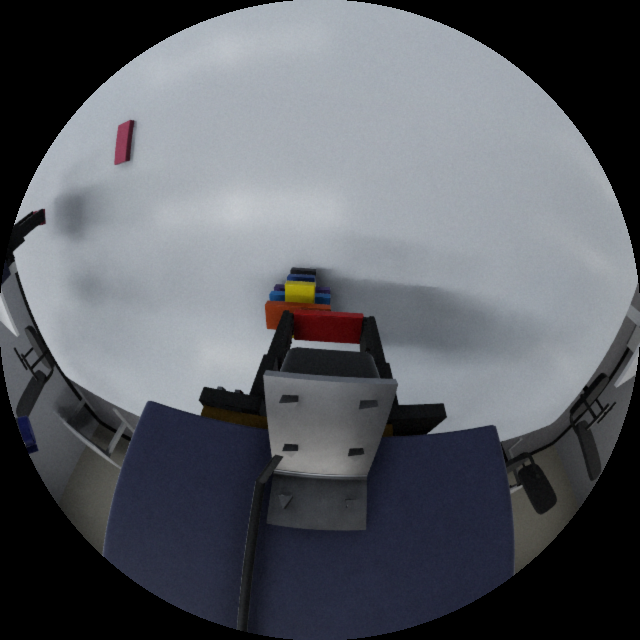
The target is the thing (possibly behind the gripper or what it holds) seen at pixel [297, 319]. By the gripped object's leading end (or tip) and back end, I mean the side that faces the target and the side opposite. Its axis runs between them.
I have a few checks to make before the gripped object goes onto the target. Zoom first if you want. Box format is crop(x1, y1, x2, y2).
crop(240, 240, 440, 440)
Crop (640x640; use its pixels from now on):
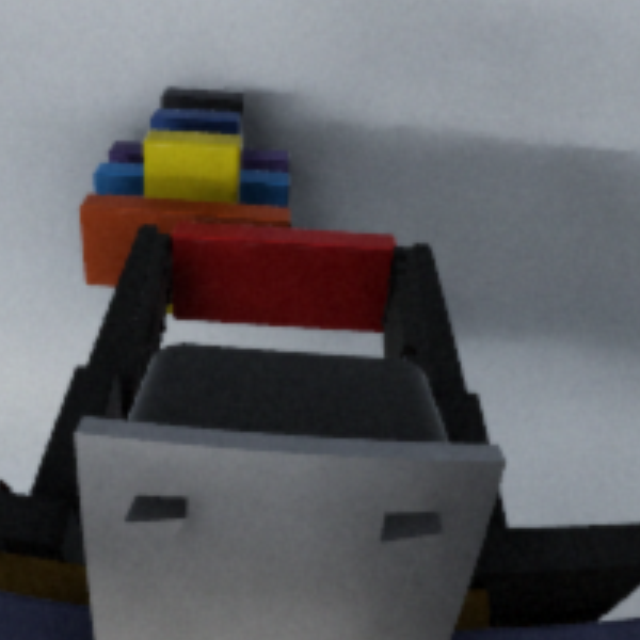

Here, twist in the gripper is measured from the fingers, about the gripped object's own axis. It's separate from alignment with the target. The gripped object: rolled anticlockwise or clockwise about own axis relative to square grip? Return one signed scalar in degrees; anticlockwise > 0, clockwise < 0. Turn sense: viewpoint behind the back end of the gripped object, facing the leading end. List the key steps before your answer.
Across its leading end, its midline runs from [175, 262] to [389, 275]
Square in the fingers, that would run from [175, 261] to [388, 276]
So it's rolled about 1° anticlockwise
So: 1

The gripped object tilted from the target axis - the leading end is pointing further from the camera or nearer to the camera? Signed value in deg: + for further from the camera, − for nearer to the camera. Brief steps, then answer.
If it were straight, the gripped object would be seen about 33° from end-on
It's seen about 32° from end-on
Its back end leans 33 - 32 = 1° nearer to the camera, so its leading end points further from the camera
So: 1

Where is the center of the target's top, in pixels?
[182, 255]

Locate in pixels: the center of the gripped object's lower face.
[282, 269]

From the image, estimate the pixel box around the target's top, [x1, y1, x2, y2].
[76, 205, 292, 303]

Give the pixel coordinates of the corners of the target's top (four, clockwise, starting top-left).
[76, 205], [292, 221], [284, 303], [83, 287]

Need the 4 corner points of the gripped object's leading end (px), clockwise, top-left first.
[175, 219], [395, 233], [382, 315], [176, 302]

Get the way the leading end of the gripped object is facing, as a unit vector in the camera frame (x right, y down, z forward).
[0.06, -0.51, 0.86]

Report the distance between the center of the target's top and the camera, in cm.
14.5 cm

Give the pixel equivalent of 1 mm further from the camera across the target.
4.1

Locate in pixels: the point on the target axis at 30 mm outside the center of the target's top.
[158, 349]

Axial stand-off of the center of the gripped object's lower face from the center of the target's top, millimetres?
3.0 mm

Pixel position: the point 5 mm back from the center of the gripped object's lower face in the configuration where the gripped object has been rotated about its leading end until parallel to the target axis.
[282, 283]

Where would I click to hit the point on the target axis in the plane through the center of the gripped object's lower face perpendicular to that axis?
[180, 263]

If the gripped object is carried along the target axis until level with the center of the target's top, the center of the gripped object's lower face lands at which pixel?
[282, 261]
